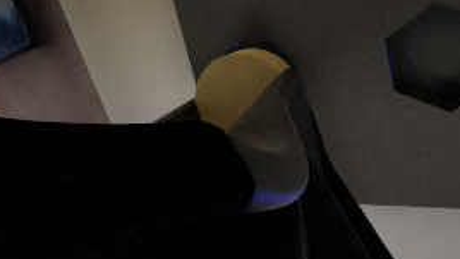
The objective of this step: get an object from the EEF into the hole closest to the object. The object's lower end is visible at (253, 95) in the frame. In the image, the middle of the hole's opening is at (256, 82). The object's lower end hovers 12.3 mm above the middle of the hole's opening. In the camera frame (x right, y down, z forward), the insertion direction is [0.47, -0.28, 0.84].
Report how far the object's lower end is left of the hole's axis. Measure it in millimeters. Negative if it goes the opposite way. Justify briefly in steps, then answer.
Leading end at (253, 95), hole at (256, 82)
Gap along the axis ≈ 12.3 mm
Pushed straight in, it lands at (267, 84)
Its miss has a component of 11.0 px right
Scale that way ≈ 2.55 px/mm
Offset = 11.0 / 2.55 = 4.3 mm
Answer: -4.3

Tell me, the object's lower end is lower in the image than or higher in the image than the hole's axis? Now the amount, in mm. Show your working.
Leading end at (253, 95), hole at (256, 82)
Gap along the axis ≈ 12.3 mm
Pushed straight in, it lands at (267, 84)
Its miss has a component of 0.1 px down in the image
Scale that way ≈ 2.57 px/mm
Offset = 0.1 / 2.57 = 0.0 mm
Answer: 0.0 mm

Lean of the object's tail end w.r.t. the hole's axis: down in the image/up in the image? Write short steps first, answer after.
Leading end at (253, 95)
10 mm back along its center line: (244, 102)
If it were straight, that would be at (240, 105)
The difference has a component of 3.5 px up in the image
At about 2.94 px/mm, that's 3.5 / 2.94 = 1.2 mm
Its tail end leans asin(1.2 / 10) = 7° that way, so its leading end points down in the image
Answer: up

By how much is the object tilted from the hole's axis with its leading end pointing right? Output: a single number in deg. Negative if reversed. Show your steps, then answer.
Leading end at (253, 95)
10 mm back along its center line: (244, 102)
If it were straight, that would be at (240, 105)
The difference has a component of 3.4 px right
At about 2.9 px/mm, that's 3.4 / 2.9 = 1.2 mm
Its tail end leans asin(1.2 / 10) = 7° that way, so its leading end points left
Answer: -7

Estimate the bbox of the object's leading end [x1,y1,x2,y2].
[210, 48, 300, 140]

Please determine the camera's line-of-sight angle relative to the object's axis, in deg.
21°

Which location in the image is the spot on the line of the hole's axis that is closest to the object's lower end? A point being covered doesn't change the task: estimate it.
(242, 93)
